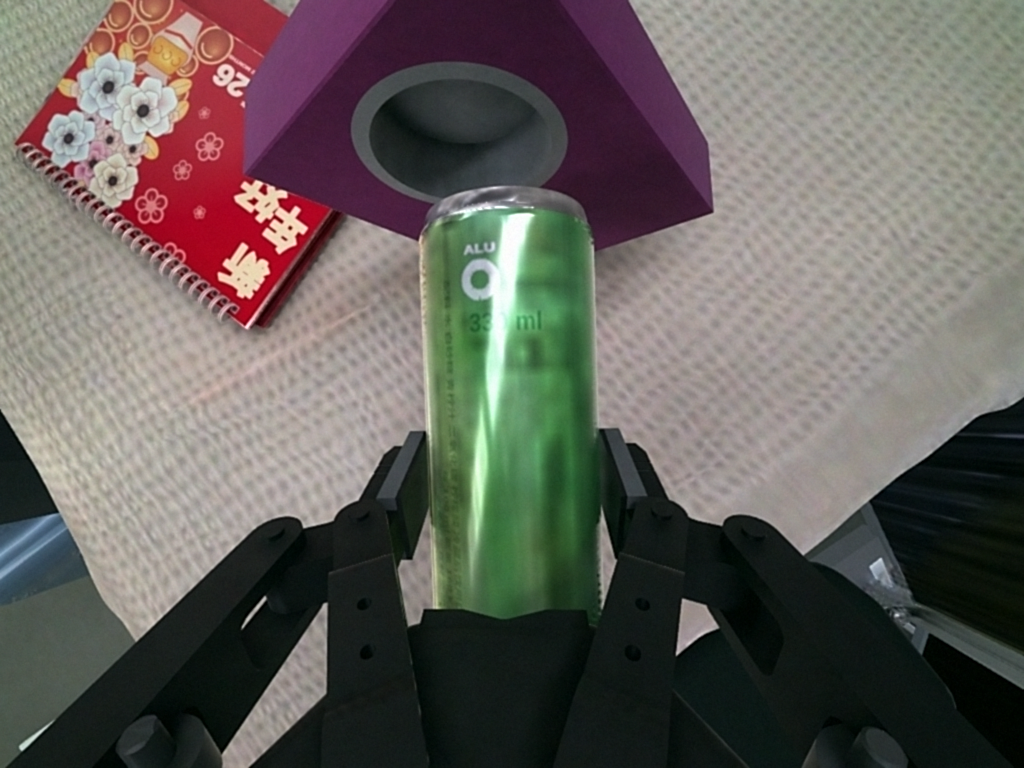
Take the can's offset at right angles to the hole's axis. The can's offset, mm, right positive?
13 mm
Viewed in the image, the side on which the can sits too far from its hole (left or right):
Right
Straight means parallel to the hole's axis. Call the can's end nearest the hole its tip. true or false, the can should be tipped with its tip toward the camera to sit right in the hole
false
